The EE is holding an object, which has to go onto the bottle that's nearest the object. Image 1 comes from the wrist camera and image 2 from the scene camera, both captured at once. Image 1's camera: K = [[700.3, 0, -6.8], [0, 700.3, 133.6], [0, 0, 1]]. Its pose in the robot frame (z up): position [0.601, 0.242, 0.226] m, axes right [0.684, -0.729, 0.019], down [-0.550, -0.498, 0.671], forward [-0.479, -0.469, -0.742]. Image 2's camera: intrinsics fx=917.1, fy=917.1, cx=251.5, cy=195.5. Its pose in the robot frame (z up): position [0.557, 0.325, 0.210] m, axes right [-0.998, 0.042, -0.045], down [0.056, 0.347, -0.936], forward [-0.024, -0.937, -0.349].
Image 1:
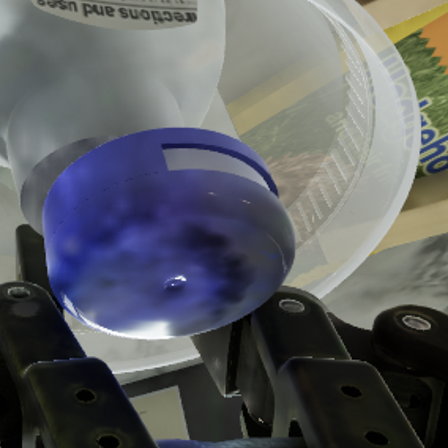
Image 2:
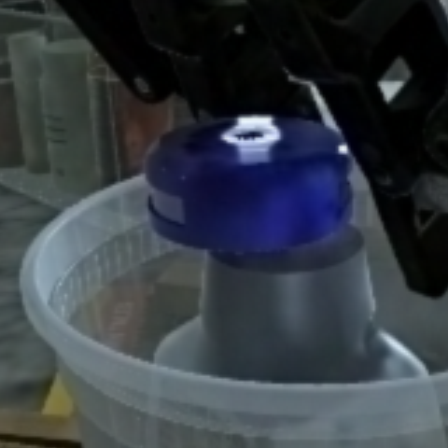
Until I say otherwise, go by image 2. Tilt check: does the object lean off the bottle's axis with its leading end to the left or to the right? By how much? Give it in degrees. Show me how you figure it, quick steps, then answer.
Leading end at (250,213)
10 mm back along its center line: (248,164)
If it were straight, that would be at (248,164)
The difference has a component of 0.2 px to the right
At about 5.18 px/mm, that's 0.2 / 5.18 = 0.0 mm
Its back end leans asin(0.0 / 10) = 0° that way
Answer: 0°

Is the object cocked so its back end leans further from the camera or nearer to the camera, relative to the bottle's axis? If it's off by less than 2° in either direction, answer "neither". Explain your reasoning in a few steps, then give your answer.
If it were straight, the object would be seen about 69° from end-on
It's seen about 70° from end-on
Its back end leans 70 - 69 = 1° further from the camera, so its leading end points nearer to the camera
Answer: neither

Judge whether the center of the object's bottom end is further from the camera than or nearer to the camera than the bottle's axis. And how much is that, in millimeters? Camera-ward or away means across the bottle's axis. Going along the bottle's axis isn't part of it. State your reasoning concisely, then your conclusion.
Image 2: leading end at (250,213), bottle at (284,239)
Image 1: leading end at (155,209), bottle at (104,197)
Let g be the gap along the axis, d the offset away from image 2's camera, and s the offset to the right in image 2
s ≈ -6.3 mm
In image 2 it looks 5.4 mm out along the axis: 0.92 g + 0.39 d + 0.01 s = 5.4
In image 1 it looks 8.4 mm across the axis (right is positive): 0.52 d - 0.85 s = 8.4
Solving: g = 3.5 mm, d = 5.9 mm
Answer: Further, 5.9 mm
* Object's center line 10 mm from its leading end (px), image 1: (167,255)
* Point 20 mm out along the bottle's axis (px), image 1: (121,290)
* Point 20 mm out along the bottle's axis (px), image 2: (280,139)
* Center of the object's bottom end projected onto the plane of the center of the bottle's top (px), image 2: (251,229)
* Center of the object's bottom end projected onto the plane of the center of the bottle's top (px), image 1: (151,195)
